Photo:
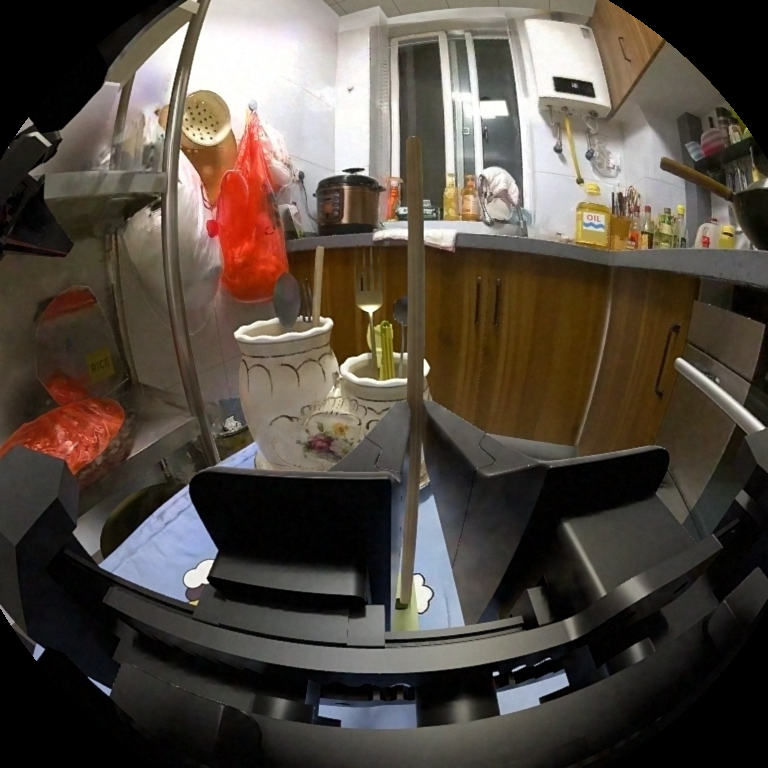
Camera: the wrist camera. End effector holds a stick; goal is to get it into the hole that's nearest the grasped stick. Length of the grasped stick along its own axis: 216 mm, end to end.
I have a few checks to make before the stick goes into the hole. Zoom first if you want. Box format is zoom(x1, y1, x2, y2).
zoom(360, 520, 460, 620)
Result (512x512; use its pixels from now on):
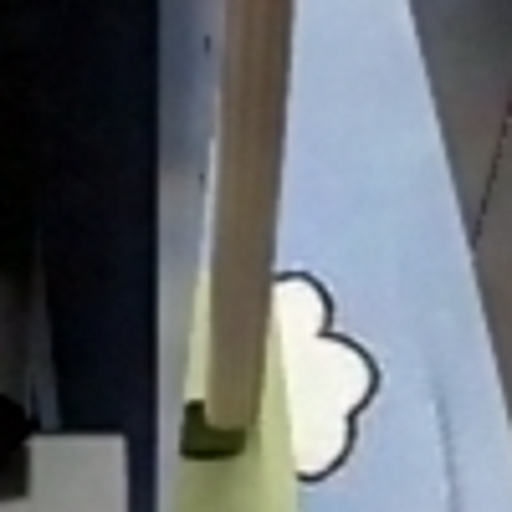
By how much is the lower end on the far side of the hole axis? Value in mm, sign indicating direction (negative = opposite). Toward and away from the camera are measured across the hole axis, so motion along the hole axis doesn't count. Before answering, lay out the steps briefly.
Lower end at (232, 409), hole at (209, 429)
Gap along the axis ≈ 1.9 mm
Pushed straight in, it lands at (231, 416)
Its miss has a component of 13.9 px away from the camera
Scale that way ≈ 7.22 px/mm
Offset = 13.9 / 7.22 = 1.9 mm
Final answer: 1.9
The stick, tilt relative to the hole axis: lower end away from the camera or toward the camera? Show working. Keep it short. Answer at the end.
If it were straight, the stick would be seen about 27° from end-on
It's seen about 30° from end-on
Its rear end leans 30 - 27 = 3° away from the camera, so its lower end points toward the camera
Final answer: Toward
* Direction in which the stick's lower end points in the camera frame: [0.01, 0.94, 0.33]
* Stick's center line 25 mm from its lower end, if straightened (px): (239, 307)
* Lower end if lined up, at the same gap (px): (209, 422)
